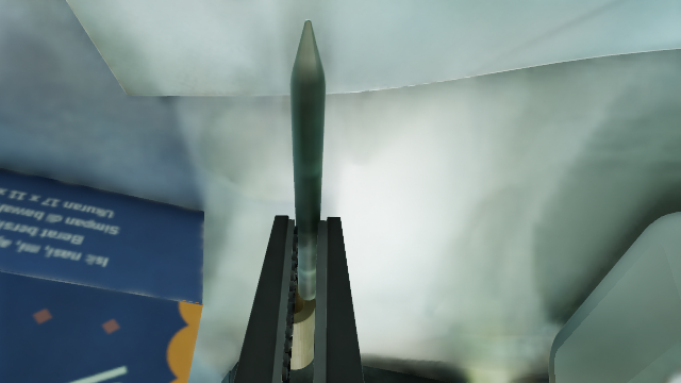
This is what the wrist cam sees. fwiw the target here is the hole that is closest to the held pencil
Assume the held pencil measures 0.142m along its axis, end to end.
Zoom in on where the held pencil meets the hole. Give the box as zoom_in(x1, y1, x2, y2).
zoom_in(240, 220, 350, 330)
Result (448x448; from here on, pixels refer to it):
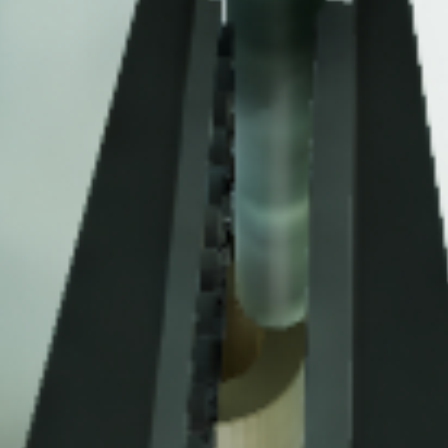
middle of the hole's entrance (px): [213, 338]
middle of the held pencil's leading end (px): [276, 295]
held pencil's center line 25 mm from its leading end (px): [276, 196]
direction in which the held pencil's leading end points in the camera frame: [-0.06, 0.55, 0.84]
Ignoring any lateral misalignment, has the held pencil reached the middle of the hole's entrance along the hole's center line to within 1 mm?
yes
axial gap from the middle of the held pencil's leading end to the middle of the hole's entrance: 0.9 mm
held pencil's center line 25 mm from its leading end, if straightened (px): [274, 159]
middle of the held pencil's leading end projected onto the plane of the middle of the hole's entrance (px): [276, 299]
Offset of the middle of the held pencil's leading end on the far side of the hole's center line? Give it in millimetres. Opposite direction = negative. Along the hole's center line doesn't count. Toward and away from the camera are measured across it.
+4.3
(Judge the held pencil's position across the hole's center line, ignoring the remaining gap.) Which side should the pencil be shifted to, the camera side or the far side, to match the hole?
The camera side, 4.3 mm.
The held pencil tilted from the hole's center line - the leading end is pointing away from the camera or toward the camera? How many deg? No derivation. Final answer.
9° away
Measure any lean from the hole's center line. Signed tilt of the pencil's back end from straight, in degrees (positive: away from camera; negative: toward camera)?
-9°
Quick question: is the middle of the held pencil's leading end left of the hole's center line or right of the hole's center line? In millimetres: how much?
6.7 mm right
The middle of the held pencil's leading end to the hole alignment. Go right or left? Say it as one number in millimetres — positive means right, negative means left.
-6.7
